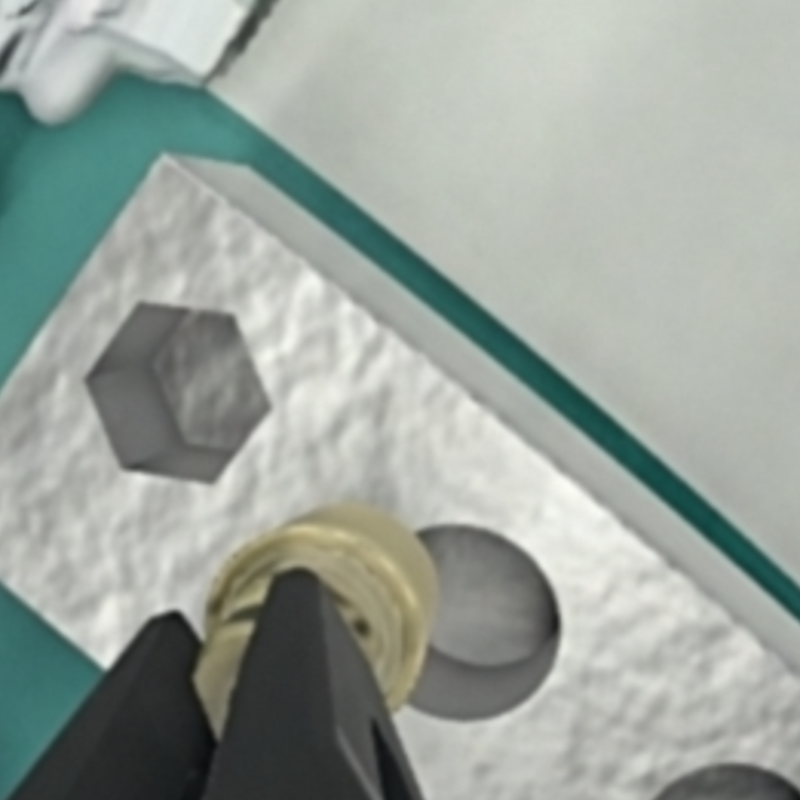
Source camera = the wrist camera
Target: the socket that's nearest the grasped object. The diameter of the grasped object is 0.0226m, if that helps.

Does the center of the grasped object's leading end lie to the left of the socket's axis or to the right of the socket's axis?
Left
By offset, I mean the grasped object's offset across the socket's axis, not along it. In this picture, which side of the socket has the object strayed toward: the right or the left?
It has strayed toward the left.
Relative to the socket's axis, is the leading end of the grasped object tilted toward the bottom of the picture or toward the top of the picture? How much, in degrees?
Up, 0.9°
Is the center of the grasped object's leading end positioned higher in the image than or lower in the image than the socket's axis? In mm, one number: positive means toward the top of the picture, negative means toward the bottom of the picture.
6.1
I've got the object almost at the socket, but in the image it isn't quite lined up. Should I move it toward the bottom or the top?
bottom
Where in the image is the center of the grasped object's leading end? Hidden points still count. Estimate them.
(351, 589)
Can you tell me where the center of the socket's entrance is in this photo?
(458, 624)
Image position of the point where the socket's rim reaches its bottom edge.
(455, 722)
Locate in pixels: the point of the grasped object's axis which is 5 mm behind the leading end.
(341, 600)
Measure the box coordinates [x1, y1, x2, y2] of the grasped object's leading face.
[264, 502, 439, 673]
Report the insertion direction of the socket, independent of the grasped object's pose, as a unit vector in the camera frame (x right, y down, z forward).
[0.23, -0.31, 0.92]
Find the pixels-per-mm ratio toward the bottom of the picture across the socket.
8.1
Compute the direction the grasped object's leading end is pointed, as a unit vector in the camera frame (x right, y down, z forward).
[0.22, -0.33, 0.92]
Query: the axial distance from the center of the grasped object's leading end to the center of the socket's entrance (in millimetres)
10.0 mm
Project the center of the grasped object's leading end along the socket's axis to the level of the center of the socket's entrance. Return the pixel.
(369, 569)
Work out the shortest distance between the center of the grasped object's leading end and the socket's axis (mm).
12.5 mm
